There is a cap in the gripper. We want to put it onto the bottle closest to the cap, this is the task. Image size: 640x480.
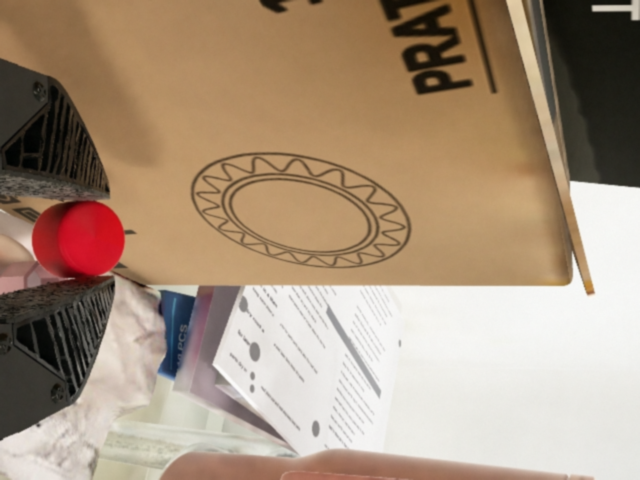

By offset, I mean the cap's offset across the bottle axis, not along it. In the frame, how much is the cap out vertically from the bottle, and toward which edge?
14.5 mm, toward the top edge

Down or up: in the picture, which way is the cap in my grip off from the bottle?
up

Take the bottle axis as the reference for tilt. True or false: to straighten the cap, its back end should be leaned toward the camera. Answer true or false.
false

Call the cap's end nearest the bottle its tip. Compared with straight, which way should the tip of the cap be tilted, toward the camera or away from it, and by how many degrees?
Toward the camera, 10°

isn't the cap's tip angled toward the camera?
no

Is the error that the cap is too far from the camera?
No

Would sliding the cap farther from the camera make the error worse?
No

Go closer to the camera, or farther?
Farther.
